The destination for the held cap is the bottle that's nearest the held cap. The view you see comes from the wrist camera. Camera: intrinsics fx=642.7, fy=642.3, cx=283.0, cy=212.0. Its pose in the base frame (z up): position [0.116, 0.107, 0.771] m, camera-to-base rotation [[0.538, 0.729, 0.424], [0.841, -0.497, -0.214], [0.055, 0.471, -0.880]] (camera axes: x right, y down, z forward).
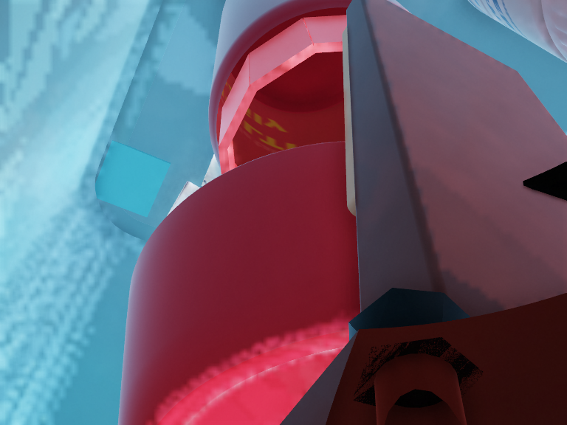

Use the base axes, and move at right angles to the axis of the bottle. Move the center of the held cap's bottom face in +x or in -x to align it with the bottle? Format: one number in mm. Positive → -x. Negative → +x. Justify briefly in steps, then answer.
Move right ≈ 7.8 mm, along [0.29, 0.96, 0.00]
Move away from the camera ≈ -3.0 mm, along [0.96, -0.29, 0.00]
x: 7.8 × 0.29 + -3.0 × 0.96 = -0.6 mm
Answer: 0.6
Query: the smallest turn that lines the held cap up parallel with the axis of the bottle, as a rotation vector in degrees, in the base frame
[-4, -12, 0]
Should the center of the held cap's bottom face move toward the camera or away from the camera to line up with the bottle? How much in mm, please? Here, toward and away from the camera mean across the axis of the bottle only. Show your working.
Leading end at (328, 300), bottle at (350, 170)
Gap along the axis ≈ 27.9 mm
Pushed straight on, it lands at (308, 199)
Its miss has a component of 16.6 px away from the camera
Scale that way ≈ 5.52 px/mm
Offset = 16.6 / 5.52 = 3.0 mm
Answer: Toward, 3.0 mm
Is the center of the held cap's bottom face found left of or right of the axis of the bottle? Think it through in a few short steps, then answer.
Leading end at (328, 300), bottle at (350, 170)
Gap along the axis ≈ 27.9 mm
Pushed straight on, it lands at (308, 199)
Its miss has a component of 48.3 px left
Scale that way ≈ 6.2 px/mm
Offset = 48.3 / 6.2 = 7.8 mm
Answer: Left
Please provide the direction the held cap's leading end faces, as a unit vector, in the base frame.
[-0.21, 0.07, -0.98]
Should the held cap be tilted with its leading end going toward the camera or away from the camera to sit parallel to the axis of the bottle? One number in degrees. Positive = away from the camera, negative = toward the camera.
13
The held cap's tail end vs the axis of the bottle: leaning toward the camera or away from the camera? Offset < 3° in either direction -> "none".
Away
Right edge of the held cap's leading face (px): (521, 252)
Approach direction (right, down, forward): [-0.05, -0.47, 0.88]
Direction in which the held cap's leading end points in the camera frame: [-0.10, -0.65, 0.75]
